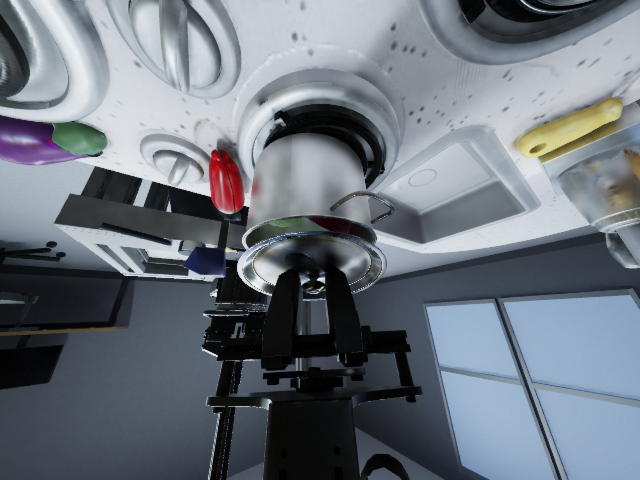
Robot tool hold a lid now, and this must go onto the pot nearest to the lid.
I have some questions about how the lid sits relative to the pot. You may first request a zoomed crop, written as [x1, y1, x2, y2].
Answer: [190, 150, 420, 380]
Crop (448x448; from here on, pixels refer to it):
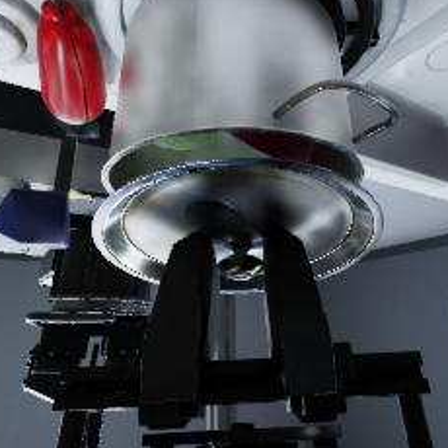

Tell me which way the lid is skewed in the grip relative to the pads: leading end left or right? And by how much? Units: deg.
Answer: 0°

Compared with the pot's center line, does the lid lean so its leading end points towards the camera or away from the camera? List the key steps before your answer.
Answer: If it were straight, the lid would be seen about 77° from end-on
It's seen about 62° from end-on
Its back end leans 77 - 62 = 15° towards the camera, so its leading end points away from the camera
=> Away

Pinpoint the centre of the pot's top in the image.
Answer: (235, 189)

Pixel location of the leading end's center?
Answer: (240, 231)

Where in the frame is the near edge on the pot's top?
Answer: (233, 128)

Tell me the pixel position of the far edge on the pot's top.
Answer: (236, 221)

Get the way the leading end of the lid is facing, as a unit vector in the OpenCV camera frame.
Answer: [-0.04, -0.81, 0.59]

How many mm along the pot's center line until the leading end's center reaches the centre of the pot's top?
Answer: 15.8 mm

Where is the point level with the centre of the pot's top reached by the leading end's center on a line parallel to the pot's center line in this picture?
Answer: (239, 189)
